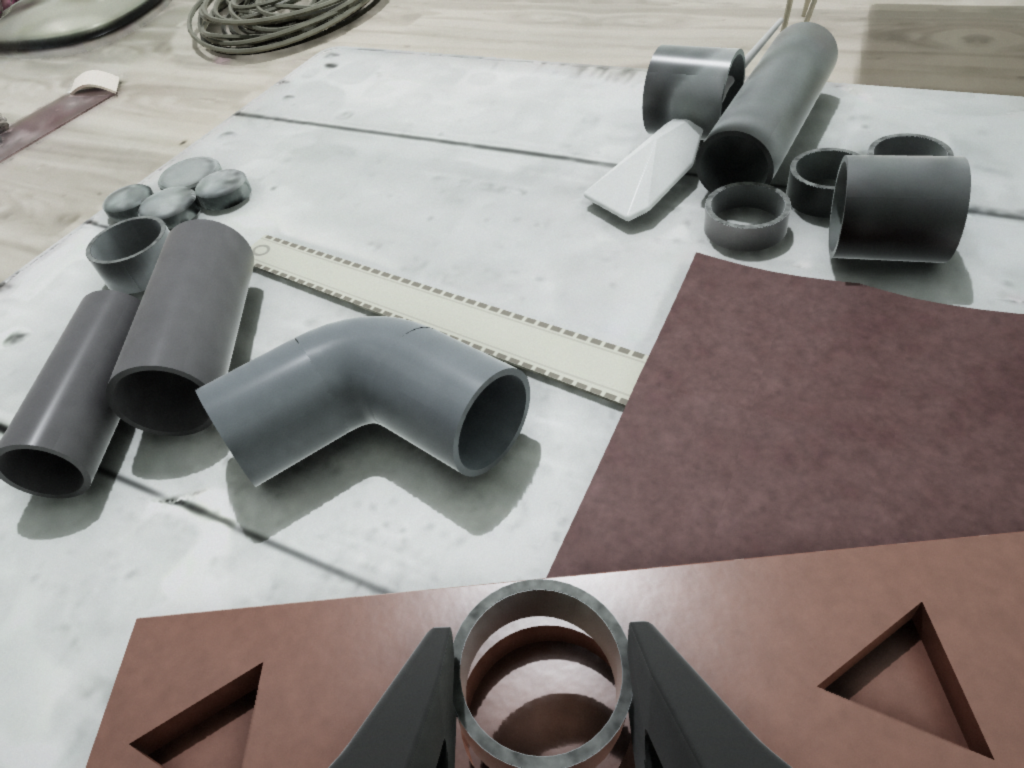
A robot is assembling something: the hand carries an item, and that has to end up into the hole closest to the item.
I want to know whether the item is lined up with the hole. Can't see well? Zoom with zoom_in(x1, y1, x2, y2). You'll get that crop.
zoom_in(410, 468, 710, 768)
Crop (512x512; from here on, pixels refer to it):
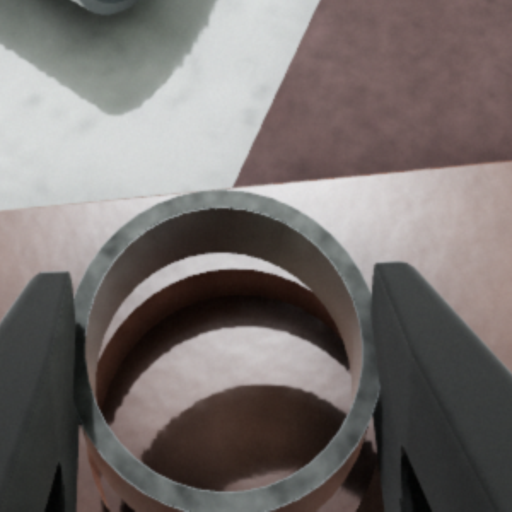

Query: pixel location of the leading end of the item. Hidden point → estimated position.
(223, 377)

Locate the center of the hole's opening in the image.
(231, 411)

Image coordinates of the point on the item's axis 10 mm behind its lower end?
(223, 343)

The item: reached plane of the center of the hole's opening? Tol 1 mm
No

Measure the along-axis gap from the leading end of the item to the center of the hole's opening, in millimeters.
8.5

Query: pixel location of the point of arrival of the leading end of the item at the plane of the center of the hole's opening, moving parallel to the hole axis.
(232, 409)

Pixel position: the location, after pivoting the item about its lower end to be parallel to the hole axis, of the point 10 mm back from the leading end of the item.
(210, 335)

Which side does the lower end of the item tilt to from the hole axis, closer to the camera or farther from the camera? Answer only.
Farther

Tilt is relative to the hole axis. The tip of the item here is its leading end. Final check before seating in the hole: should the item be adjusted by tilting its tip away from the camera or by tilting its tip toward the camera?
It should be adjusted by tilting its tip 5.3° toward the camera.

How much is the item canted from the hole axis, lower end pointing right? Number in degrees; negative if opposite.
-4.8

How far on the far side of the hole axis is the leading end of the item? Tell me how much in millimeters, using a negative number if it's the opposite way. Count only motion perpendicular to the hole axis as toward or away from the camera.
+0.1
